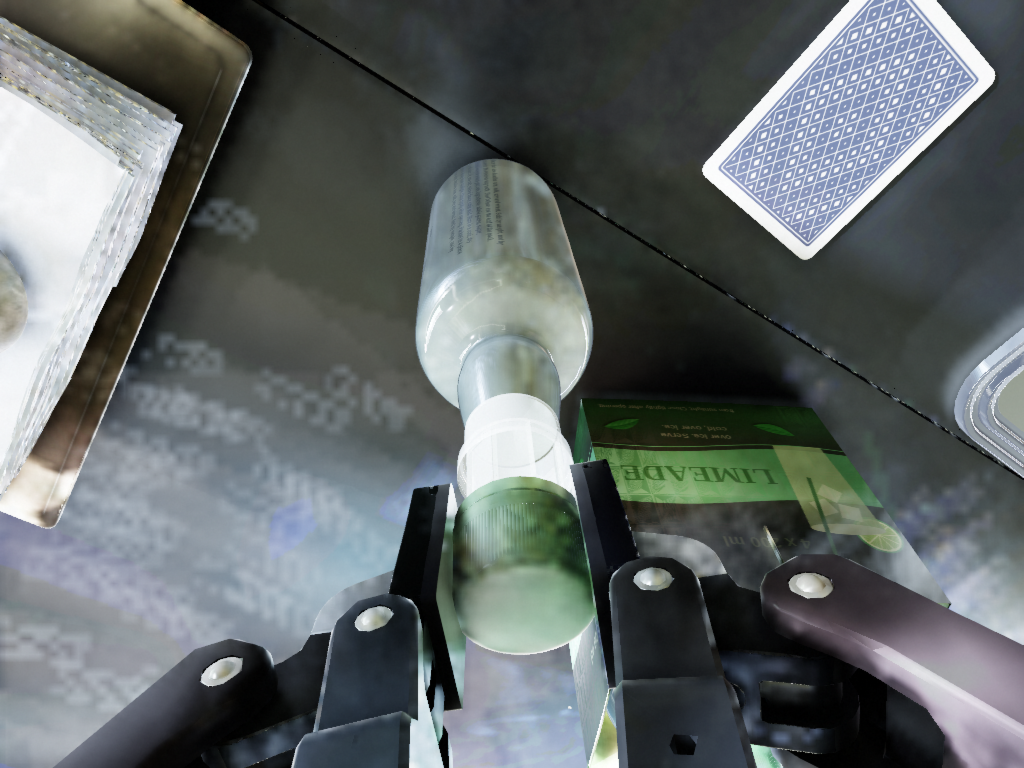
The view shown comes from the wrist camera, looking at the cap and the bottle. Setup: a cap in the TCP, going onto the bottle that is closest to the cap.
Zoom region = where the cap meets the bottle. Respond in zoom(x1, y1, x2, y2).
zoom(430, 390, 670, 630)
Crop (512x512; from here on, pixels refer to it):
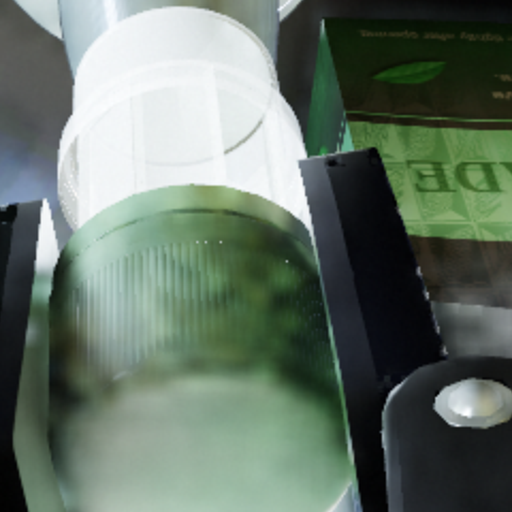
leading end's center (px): (190, 288)
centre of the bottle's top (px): (190, 263)
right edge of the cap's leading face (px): (329, 277)
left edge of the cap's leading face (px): (51, 299)
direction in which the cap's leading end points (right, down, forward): [-0.04, -0.54, 0.84]
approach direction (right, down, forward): [-0.05, -0.56, 0.83]
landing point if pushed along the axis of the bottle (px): (189, 277)

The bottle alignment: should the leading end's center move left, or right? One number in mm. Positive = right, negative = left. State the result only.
0.2

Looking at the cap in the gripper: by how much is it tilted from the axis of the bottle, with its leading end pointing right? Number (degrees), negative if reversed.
0.4

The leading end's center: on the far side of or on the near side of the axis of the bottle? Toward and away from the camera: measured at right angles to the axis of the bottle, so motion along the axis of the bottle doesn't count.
far side

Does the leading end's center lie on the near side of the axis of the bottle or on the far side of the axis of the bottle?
far side
